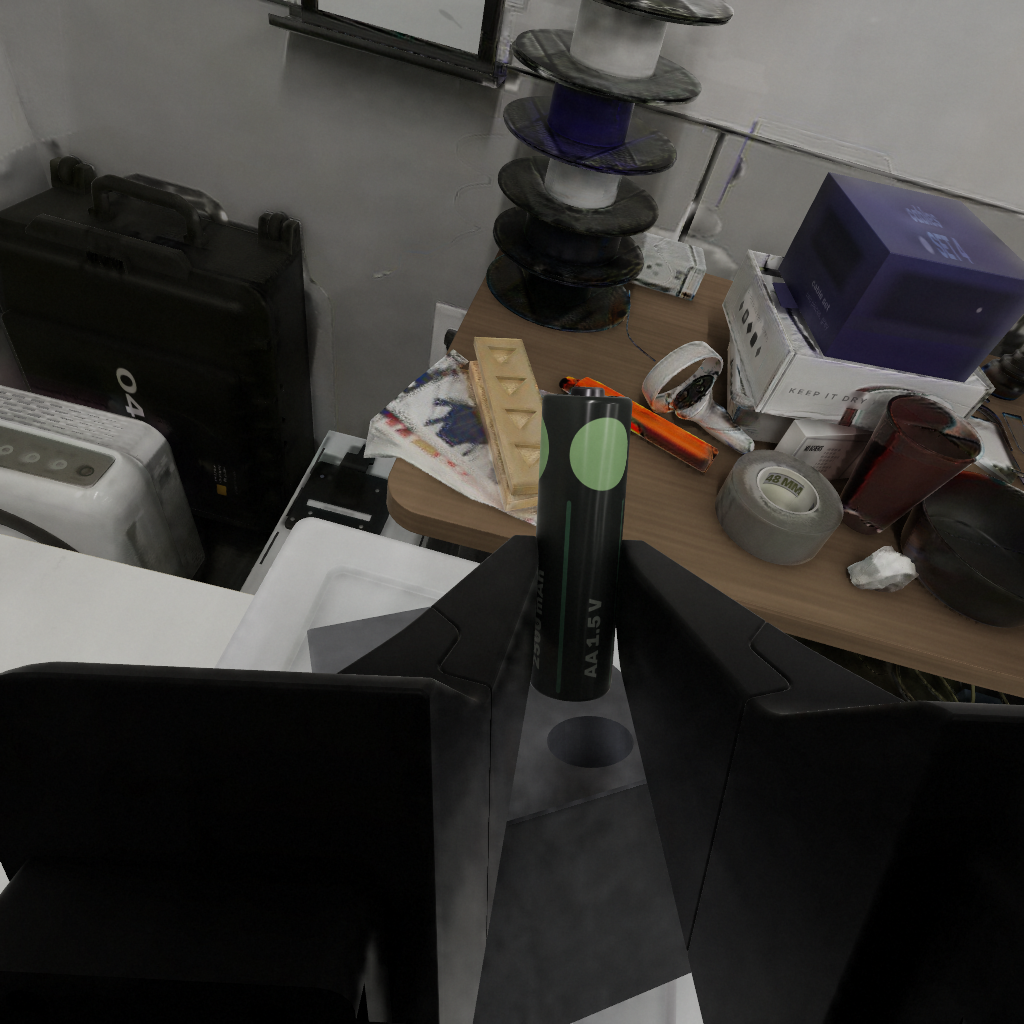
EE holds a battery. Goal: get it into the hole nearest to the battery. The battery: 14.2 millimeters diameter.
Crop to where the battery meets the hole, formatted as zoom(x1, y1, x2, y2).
zoom(280, 330, 800, 850)
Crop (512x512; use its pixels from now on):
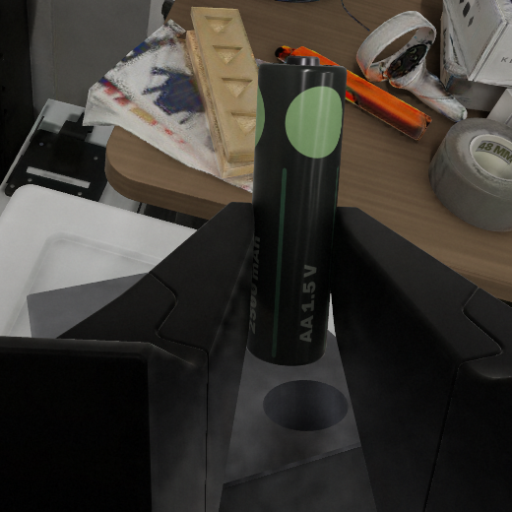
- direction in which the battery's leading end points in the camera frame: [-0.04, 0.98, 0.20]
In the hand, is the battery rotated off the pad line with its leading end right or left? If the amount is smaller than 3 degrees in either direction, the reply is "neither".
neither
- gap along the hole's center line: 9.8 mm
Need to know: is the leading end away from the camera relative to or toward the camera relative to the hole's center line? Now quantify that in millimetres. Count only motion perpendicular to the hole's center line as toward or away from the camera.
1.8 mm away
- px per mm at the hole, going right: 5.7
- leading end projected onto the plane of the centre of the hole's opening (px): [286, 397]
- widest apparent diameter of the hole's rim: 85 px
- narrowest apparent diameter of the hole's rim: 51 px
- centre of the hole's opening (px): [305, 403]
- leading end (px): [285, 349]
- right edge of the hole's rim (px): [348, 404]
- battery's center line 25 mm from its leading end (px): [293, 211]
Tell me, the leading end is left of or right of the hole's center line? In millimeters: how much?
3.2 mm left
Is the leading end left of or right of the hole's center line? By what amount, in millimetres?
3.2 mm left
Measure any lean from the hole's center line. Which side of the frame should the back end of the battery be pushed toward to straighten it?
Left
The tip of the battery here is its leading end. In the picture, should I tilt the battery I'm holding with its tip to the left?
No
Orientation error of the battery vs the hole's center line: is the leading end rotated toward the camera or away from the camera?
toward
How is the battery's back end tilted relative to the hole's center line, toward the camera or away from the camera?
away
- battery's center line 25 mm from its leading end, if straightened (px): [280, 214]
